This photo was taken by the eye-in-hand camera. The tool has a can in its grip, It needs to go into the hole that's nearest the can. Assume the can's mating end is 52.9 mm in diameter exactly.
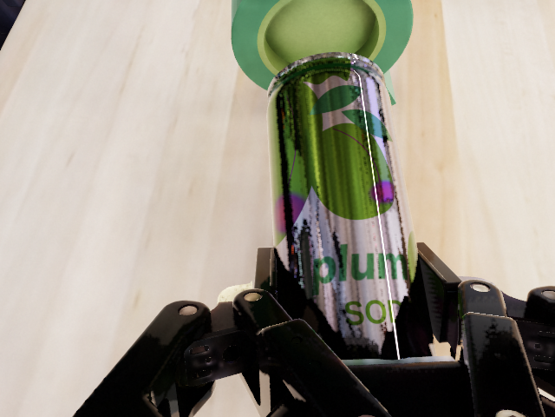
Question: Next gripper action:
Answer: Swing the can's rear end 4.6 degrees nearer to the camera, pivoting on its leading end. Shift the can 0.7 mm to the right. Then push it straight in.
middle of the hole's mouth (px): (320, 42)
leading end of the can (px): (325, 92)
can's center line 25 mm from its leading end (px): (331, 142)
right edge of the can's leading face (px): (384, 83)
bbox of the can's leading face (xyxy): [267, 51, 384, 124]
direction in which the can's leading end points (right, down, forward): [-0.06, -0.93, 0.36]
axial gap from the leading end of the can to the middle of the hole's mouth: 30.8 mm
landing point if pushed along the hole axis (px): (319, 41)
